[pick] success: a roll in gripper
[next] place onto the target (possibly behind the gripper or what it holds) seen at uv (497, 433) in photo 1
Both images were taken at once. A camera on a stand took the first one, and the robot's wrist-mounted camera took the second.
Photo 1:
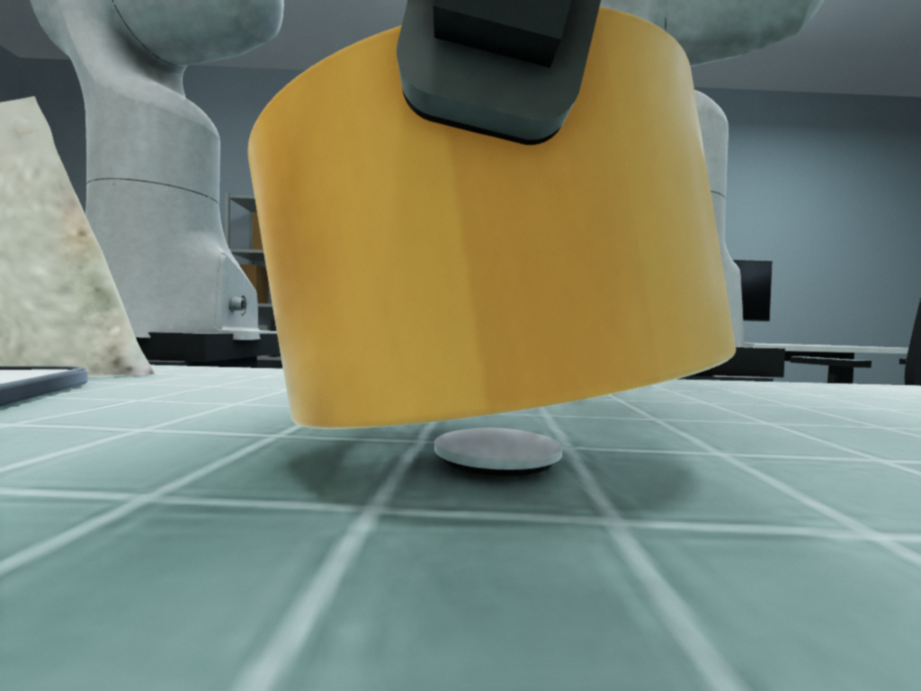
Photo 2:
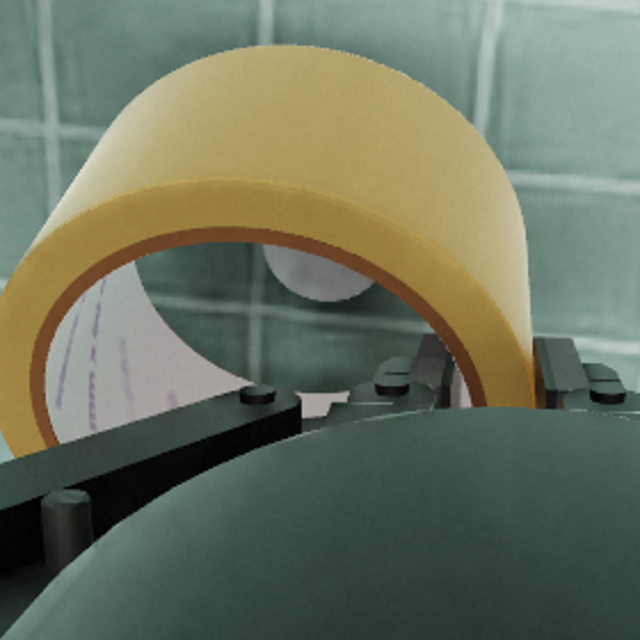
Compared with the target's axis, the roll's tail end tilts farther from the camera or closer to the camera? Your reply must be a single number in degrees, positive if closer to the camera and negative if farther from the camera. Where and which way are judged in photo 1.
0
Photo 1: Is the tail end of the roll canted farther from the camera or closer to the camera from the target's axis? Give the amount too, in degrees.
0°
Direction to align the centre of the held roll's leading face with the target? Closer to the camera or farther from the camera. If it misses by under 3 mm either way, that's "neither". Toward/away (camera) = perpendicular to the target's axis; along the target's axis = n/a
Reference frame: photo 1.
Closer
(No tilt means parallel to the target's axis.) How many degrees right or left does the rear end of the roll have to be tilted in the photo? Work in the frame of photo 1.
11° right.
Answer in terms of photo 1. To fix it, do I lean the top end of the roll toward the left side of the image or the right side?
Right side
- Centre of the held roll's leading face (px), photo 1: (504, 381)
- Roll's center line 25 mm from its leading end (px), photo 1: (487, 276)
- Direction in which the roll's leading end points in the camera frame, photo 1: [0.16, 0.99, 0.00]
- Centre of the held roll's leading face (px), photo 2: (302, 258)
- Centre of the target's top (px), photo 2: (324, 246)
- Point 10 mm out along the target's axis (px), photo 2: (319, 263)
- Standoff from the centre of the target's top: 1.15 cm
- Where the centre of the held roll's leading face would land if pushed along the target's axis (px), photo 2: (308, 239)
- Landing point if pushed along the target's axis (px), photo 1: (502, 430)
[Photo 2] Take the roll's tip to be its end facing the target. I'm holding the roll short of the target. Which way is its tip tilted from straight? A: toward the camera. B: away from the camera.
A
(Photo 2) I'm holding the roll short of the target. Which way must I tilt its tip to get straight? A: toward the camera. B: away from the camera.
B
